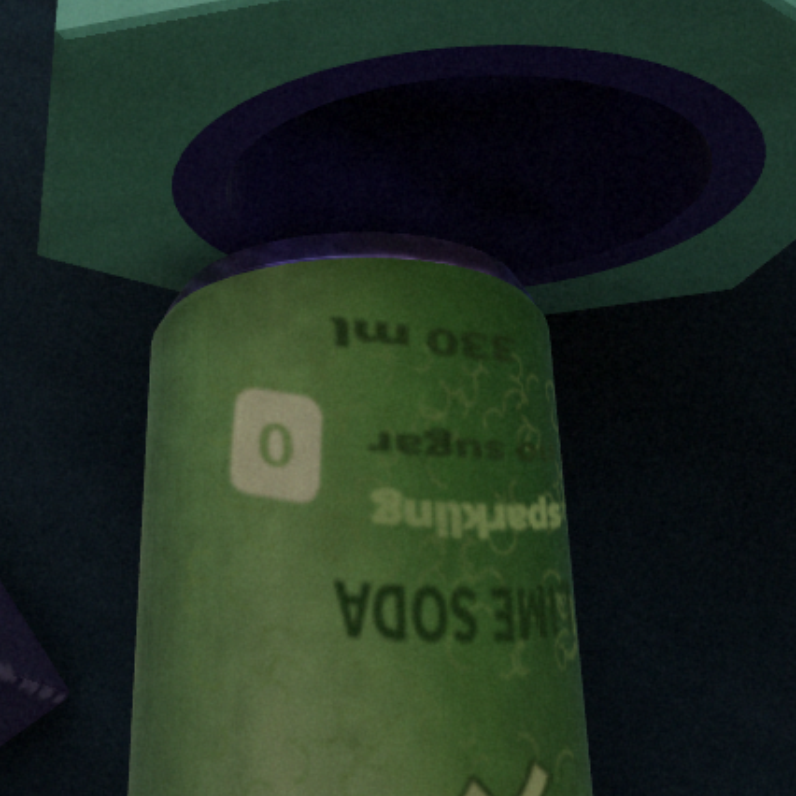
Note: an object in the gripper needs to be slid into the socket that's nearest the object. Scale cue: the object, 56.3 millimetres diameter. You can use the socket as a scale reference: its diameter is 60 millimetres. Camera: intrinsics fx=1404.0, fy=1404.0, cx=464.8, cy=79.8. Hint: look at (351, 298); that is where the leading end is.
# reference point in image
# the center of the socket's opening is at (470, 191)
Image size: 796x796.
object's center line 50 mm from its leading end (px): (359, 666)
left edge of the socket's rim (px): (227, 203)
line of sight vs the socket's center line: 66°
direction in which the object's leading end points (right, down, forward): [-0.06, -0.87, 0.49]

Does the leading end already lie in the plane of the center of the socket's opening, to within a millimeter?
yes
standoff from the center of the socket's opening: 0.0 cm
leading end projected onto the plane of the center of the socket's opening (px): (351, 295)

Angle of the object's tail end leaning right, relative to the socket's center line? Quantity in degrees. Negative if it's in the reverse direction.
0

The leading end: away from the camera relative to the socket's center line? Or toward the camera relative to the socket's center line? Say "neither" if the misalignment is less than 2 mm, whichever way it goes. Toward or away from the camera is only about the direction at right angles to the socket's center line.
away

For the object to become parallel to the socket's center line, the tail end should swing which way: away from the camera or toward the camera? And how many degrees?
away, 1°
